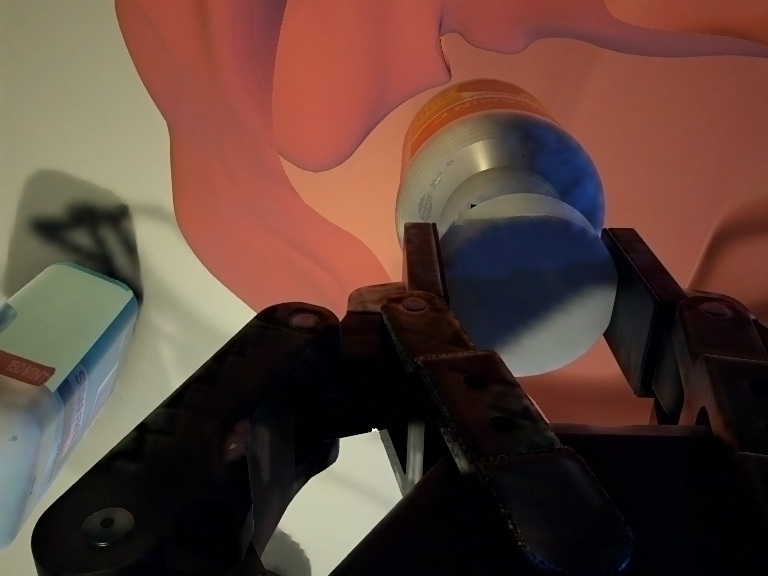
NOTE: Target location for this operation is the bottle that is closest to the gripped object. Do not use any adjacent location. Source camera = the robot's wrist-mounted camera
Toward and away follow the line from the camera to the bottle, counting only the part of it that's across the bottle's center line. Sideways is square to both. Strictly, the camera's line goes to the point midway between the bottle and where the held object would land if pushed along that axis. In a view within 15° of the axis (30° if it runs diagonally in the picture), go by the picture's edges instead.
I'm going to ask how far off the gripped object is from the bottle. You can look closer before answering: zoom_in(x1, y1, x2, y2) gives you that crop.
zoom_in(350, 110, 660, 420)
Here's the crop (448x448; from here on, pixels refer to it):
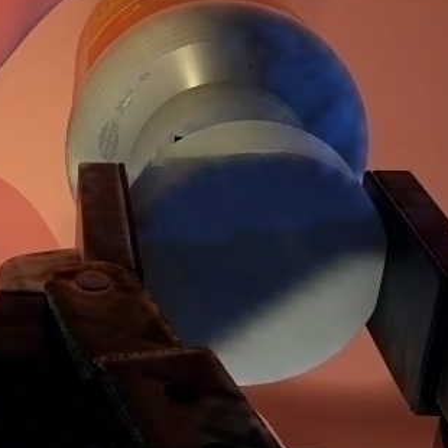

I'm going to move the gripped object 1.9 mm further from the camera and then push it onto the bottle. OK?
Not yet. That move goes the wrong way. Swing the gripped object's tail end 5° nearer to the camera, pivoting on its leading end. Shift the gripped object 1.9 mm nearer to the camera. Then guide it straight on.
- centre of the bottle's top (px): (230, 202)
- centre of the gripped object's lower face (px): (240, 238)
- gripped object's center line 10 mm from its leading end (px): (251, 269)
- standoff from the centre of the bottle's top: 11.0 mm
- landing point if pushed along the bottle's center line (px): (231, 213)
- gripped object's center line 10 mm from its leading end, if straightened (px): (249, 265)
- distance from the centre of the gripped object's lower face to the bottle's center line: 2.0 mm
